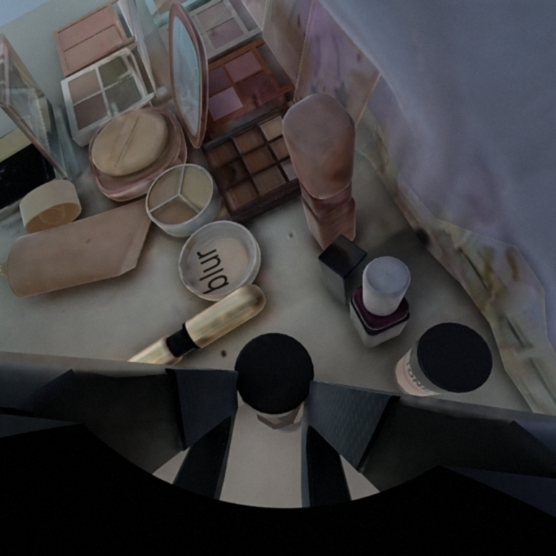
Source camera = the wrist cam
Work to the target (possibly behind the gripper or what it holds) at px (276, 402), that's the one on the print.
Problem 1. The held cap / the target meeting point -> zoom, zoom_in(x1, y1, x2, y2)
zoom_in(180, 320, 340, 480)
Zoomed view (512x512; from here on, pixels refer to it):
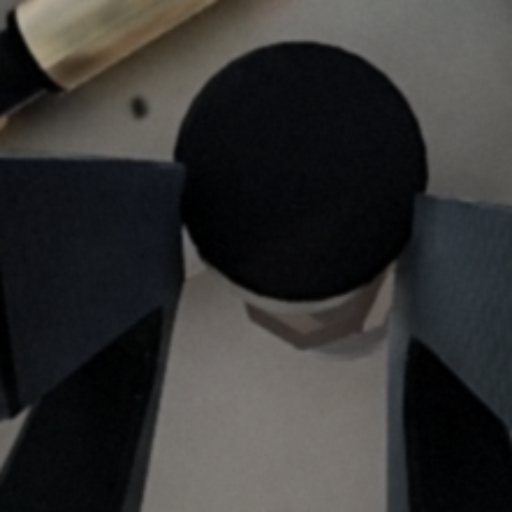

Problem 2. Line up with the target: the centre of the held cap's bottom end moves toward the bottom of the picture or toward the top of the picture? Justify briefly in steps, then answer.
Leading end at (295, 195), target at (309, 265)
Gap along the axis ≈ 9.9 mm
Pushed straight on, it lands at (317, 202)
Its miss has a component of 63.0 px toward the top of the picture
Scale that way ≈ 10.84 px/mm
Offset = 63.0 / 10.84 = 5.8 mm
Final answer: Down

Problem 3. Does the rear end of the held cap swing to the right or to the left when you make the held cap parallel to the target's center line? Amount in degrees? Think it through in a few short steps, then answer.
Leading end at (295, 195)
10 mm back along its center line: (298, 176)
If it were straight, that would be at (267, 188)
The difference has a component of 30.0 px to the right
At about 11.92 px/mm, that's 30.0 / 11.92 = 2.5 mm
Its rear end leans asin(2.5 / 10) = 14° that way, so its leading end points to the left
Final answer: Left, 14°

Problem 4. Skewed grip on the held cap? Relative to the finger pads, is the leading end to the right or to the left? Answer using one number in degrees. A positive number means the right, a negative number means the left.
0

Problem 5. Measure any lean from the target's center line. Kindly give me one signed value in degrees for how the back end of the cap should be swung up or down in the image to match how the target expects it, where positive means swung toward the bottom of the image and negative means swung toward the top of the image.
+5°

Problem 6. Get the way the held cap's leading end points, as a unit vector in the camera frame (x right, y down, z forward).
[-0.04, 0.43, 0.90]

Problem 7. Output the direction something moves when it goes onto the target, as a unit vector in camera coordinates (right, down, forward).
[0.21, 0.34, 0.92]
